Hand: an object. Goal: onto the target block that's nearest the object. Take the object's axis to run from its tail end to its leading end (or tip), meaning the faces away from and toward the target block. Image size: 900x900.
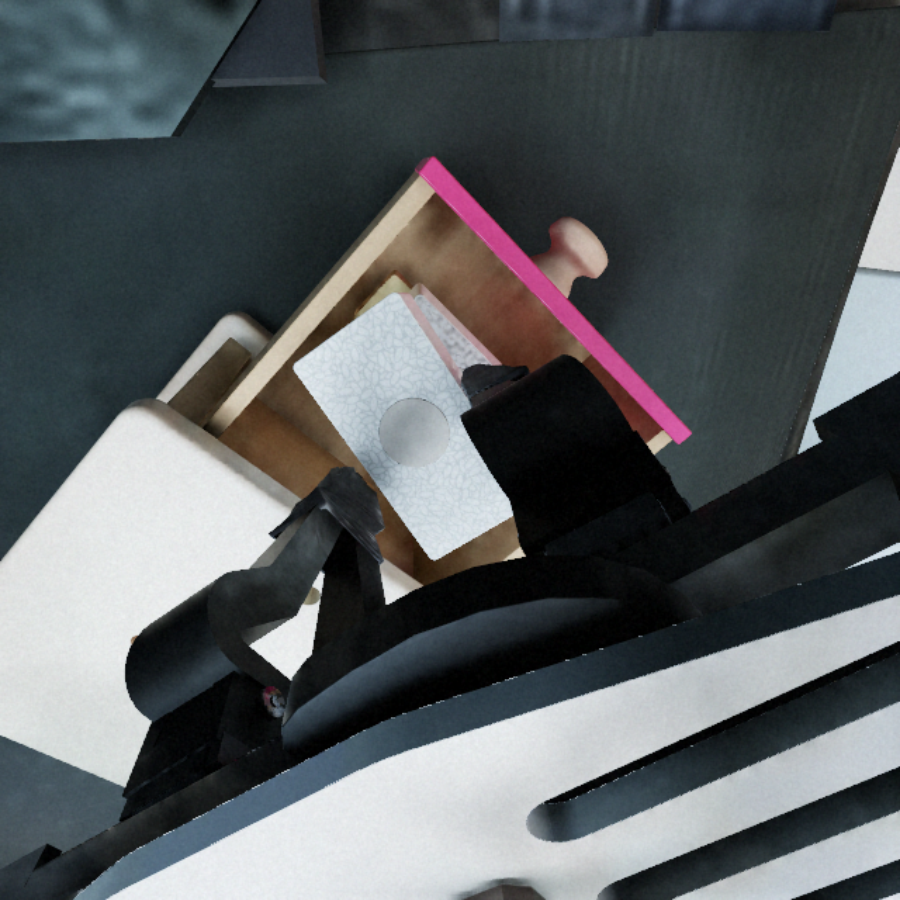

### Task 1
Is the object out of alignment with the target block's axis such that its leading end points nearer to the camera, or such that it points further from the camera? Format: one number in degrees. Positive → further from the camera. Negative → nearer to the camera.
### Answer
+13
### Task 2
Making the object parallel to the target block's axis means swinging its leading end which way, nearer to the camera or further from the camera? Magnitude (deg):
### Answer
Nearer, 13°
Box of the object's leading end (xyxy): [313, 290, 531, 534]
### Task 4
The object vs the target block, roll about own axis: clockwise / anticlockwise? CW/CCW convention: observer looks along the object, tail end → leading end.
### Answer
Clockwise
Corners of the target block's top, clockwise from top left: [419, 291], [550, 421], [482, 480], [349, 364]
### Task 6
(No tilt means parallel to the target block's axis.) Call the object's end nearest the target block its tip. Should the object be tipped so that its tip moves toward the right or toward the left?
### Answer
Its tip should move toward the left.
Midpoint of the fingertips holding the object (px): [416, 432]
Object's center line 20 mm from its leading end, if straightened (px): [425, 448]
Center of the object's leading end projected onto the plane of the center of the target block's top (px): [422, 381]
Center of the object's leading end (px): [424, 419]
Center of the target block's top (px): [453, 394]
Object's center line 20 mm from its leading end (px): [415, 434]
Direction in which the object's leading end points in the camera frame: [0.08, -0.26, 0.96]
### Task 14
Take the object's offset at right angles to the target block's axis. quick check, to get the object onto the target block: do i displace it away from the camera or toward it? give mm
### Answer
away from the camera, 6 mm
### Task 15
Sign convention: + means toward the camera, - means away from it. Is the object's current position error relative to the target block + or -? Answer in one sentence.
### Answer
The error is +.
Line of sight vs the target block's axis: 22°
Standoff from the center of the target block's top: 34 mm
